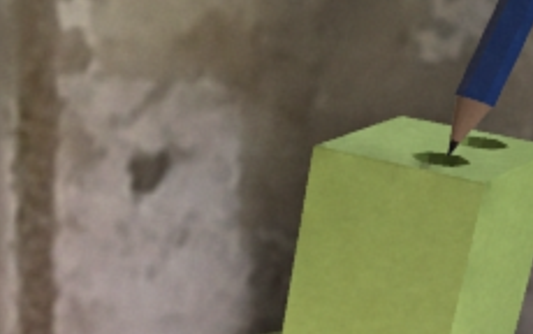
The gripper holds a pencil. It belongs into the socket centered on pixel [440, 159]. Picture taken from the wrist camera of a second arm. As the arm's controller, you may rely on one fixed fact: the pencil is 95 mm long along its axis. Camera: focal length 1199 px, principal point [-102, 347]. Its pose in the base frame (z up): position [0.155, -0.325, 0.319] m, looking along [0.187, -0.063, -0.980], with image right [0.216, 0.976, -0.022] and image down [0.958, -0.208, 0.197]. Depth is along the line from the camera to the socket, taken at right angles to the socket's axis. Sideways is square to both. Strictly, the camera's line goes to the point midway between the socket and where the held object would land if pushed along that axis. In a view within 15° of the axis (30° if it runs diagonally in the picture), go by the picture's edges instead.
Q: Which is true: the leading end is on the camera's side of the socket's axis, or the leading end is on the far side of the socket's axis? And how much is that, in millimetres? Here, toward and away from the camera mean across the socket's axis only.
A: Camera's side, 7.2 mm

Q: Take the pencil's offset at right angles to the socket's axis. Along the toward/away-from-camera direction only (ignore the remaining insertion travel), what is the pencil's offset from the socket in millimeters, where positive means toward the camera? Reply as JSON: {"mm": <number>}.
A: {"mm": 7.2}

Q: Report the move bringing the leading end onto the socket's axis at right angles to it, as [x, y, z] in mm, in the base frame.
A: [-1.2, 2.2, -6.9]

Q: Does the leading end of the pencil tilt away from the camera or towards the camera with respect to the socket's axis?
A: Towards

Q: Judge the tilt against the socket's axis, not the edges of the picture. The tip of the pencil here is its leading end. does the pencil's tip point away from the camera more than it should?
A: no

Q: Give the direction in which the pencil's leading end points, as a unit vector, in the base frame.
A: [0.85, -0.51, -0.10]

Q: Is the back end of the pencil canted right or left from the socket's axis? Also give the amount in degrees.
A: Right, 13°

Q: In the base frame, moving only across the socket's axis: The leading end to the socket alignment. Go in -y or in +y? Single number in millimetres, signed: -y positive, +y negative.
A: -2.2

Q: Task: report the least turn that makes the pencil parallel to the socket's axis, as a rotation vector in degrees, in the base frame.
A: [6, 6, 17]

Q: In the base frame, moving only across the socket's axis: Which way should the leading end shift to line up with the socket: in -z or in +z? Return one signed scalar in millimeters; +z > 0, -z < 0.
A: -6.9
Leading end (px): [448, 155]
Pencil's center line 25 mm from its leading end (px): [508, 28]
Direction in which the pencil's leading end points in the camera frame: [-0.31, 0.90, 0.29]
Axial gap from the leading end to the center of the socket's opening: 2.6 mm
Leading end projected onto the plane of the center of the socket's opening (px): [445, 169]
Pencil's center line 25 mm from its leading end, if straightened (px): [476, 23]
